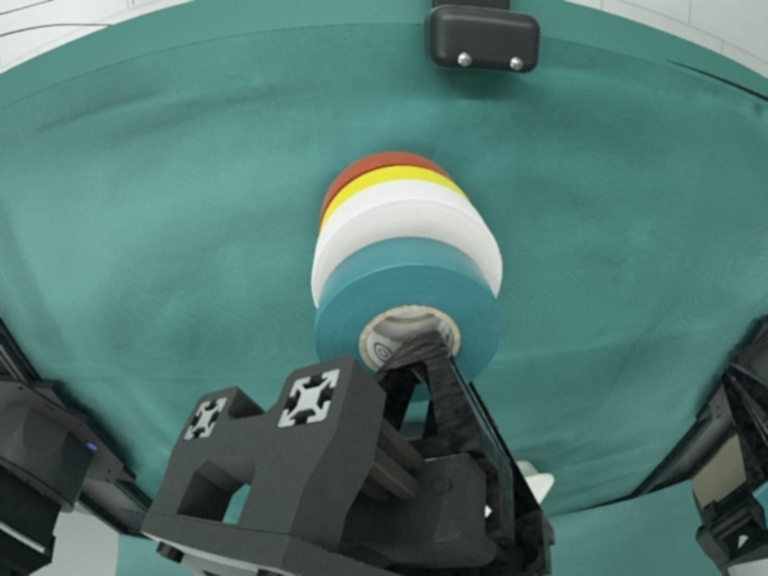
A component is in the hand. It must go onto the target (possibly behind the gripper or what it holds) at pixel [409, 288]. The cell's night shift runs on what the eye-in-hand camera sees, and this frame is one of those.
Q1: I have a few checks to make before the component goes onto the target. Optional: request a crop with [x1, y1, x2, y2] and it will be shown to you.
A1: [220, 120, 610, 510]
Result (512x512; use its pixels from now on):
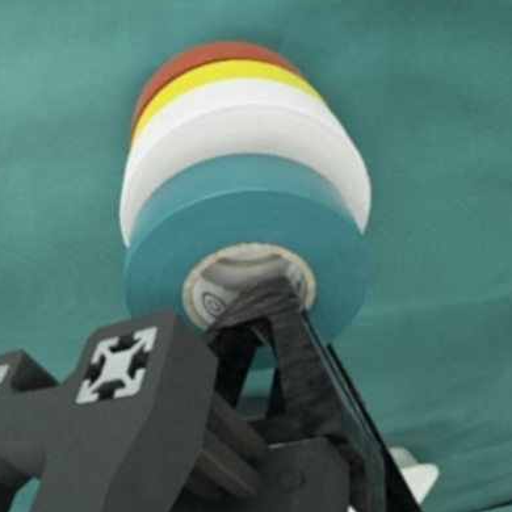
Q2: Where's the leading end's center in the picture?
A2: (243,253)
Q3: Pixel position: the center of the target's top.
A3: (248,220)
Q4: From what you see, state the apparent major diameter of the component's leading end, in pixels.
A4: 227 px
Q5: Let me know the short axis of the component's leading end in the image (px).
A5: 178 px
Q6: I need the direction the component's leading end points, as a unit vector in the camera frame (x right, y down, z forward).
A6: [-0.04, -0.58, 0.81]
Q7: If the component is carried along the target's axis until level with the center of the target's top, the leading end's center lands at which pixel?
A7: (242,246)
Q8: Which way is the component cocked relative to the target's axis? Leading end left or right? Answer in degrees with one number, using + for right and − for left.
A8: +1
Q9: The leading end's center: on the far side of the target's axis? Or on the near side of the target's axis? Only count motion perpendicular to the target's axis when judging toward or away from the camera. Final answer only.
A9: far side
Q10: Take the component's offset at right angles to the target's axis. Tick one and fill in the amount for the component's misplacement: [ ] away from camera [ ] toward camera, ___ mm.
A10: Away from camera, 9.5 mm
